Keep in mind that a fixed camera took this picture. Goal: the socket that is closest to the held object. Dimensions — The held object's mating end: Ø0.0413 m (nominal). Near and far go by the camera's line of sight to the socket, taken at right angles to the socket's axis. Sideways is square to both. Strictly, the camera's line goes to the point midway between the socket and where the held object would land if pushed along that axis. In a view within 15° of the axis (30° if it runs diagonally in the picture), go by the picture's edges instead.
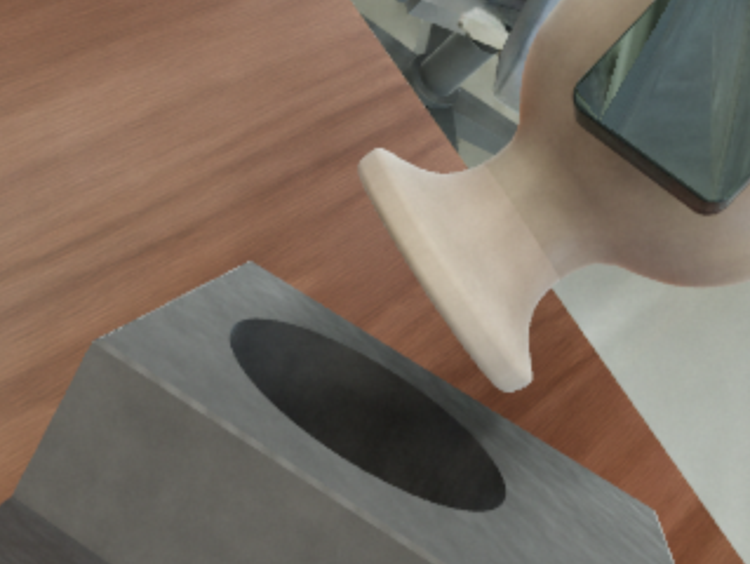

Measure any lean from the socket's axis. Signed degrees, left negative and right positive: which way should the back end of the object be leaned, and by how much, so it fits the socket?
-26°

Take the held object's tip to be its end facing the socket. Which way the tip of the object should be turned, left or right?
It should be turned to the right.

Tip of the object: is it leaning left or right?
Left.

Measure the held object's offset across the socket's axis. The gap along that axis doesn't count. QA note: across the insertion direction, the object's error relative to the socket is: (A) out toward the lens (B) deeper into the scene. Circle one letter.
B

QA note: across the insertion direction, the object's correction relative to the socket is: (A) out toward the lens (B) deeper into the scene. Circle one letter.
A

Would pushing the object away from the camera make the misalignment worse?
Yes
